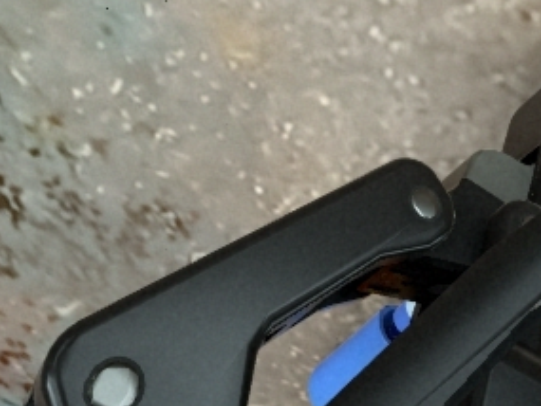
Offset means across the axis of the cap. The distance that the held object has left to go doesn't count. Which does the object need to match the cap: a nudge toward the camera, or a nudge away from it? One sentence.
It needs a nudge away from the camera.
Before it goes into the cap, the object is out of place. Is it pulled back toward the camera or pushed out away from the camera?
Pulled back
